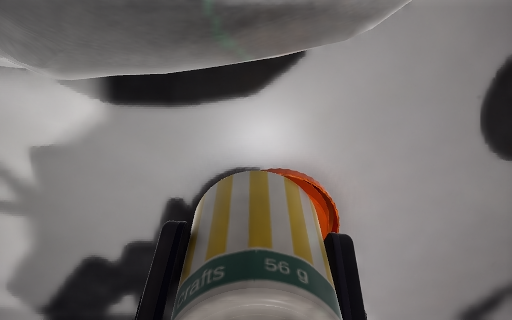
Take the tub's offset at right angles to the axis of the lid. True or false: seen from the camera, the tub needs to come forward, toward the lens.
False
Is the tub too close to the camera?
Yes.
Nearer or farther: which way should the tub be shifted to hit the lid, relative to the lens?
Farther
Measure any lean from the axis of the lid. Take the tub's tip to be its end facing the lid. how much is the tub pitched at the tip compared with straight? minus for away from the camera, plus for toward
-7°
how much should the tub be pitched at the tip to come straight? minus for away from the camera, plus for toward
+7°
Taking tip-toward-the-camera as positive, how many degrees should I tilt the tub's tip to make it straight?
7 degrees
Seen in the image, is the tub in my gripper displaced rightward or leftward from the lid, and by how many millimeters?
Leftward, 7.8 mm
